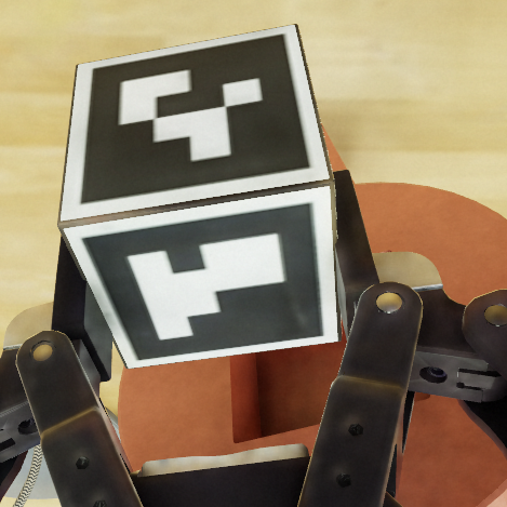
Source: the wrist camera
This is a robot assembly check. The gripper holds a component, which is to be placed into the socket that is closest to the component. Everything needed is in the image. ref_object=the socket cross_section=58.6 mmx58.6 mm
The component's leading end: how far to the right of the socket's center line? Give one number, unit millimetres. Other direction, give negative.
-13.2

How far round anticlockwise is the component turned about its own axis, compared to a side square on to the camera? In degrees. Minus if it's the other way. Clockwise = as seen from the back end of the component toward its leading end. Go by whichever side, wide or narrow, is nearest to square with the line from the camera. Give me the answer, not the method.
-7

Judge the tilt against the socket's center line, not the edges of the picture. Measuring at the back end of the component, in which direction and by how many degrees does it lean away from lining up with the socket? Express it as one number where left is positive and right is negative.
-12°

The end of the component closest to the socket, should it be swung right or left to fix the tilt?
It should be swung right.

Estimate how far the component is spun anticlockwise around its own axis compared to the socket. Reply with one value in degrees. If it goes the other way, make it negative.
1

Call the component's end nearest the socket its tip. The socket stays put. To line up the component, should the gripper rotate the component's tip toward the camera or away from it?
Rotate the tip 9° toward the camera.

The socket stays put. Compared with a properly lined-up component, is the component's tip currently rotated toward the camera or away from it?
The tip is rotated 9° away from the camera.
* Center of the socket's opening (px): (316, 341)
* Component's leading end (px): (225, 272)
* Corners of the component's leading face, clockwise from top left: (129, 216), (311, 187), (343, 342), (125, 371)
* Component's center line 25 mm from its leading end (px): (210, 211)
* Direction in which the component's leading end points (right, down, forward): [0.19, 0.62, 0.76]
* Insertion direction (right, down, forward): [0.42, 0.63, 0.65]
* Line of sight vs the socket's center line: 40°
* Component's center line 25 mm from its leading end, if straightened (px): (187, 211)
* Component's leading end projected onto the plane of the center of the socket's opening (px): (276, 355)
